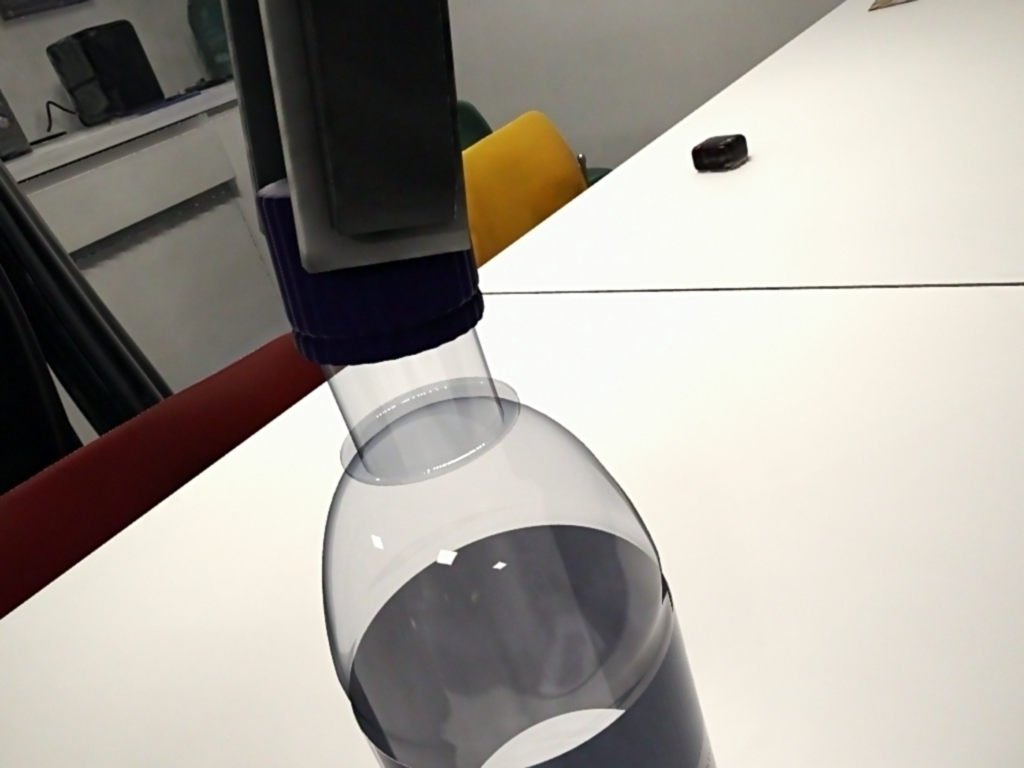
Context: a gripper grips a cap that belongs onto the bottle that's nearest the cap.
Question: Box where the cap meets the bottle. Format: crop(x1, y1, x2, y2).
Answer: crop(220, 60, 630, 470)
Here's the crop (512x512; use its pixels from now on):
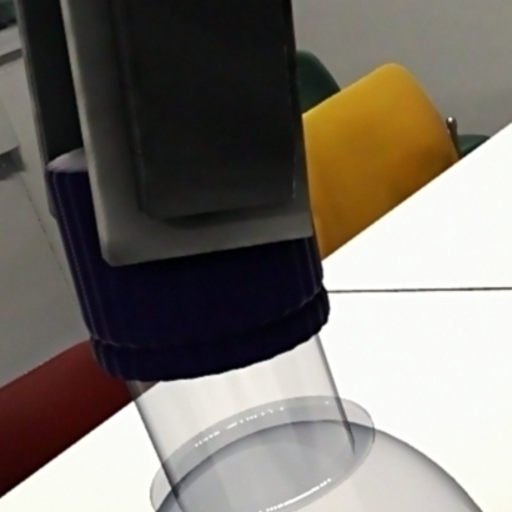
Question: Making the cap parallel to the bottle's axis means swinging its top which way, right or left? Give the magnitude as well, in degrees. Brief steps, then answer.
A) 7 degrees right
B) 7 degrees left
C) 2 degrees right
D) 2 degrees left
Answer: Bottom at (215, 337)
10 mm back along its center line: (197, 261)
If it were straight, that would be at (187, 264)
The difference has a component of 10.4 px right
At about 8.23 px/mm, that's 10.4 / 8.23 = 1.3 mm
Its top leans asin(1.3 / 10) = 7° that way, so its bottom points left
Answer: B
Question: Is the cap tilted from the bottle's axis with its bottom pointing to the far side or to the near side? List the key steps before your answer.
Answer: If it were straight, the cap would be seen about 71° from end-on
It's seen about 72° from end-on
Its top leans 72 - 71 = 1° to the far side, so its bottom points to the near side
Answer: near side
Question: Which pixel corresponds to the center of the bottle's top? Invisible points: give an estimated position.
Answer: (260, 453)
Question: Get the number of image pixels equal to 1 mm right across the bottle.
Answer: 7.6
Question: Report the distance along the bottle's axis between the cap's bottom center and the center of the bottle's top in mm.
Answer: 17.1 mm
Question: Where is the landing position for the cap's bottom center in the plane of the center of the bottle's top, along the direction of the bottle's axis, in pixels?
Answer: (258, 451)
